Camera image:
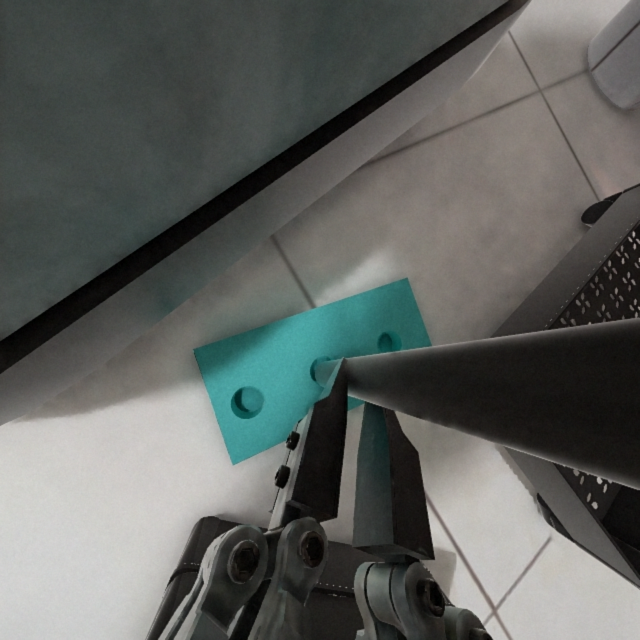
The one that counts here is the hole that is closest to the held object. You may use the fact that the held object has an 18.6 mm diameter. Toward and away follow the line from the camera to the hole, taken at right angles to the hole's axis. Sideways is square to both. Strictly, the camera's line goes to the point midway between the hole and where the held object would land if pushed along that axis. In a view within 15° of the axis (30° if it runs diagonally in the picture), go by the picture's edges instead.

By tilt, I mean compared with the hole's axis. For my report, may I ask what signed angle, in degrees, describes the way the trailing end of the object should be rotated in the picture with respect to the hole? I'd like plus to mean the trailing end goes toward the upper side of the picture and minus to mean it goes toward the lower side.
-6.9°
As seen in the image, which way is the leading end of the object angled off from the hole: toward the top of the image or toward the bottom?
bottom
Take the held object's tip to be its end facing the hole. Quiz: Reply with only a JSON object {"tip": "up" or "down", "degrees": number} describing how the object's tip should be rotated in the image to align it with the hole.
{"tip": "up", "degrees": 6.9}
